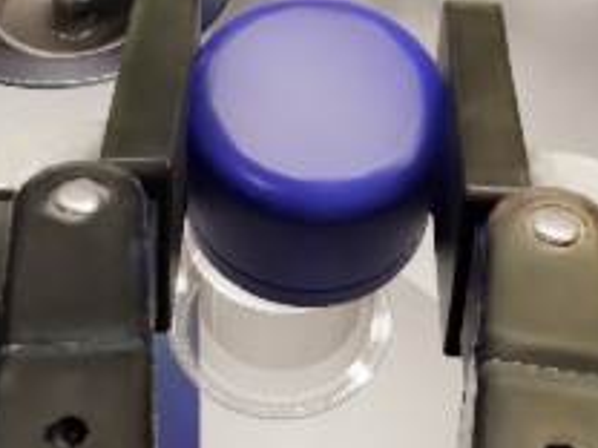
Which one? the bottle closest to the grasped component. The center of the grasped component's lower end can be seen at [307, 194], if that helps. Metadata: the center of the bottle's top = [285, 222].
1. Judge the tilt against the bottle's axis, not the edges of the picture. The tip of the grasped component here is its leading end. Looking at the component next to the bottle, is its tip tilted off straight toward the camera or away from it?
Its tip is tilted off away from the camera.

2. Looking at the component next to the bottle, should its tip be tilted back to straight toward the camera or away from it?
Its tip should be tilted back toward the camera.

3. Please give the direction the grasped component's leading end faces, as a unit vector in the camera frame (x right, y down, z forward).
[-0.05, 0.68, 0.73]

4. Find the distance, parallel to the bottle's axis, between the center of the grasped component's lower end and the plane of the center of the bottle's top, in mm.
6.6 mm

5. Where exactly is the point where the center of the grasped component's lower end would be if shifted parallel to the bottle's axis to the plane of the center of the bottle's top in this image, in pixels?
[305, 225]

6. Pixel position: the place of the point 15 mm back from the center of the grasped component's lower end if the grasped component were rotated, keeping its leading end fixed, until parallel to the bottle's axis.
[312, 117]
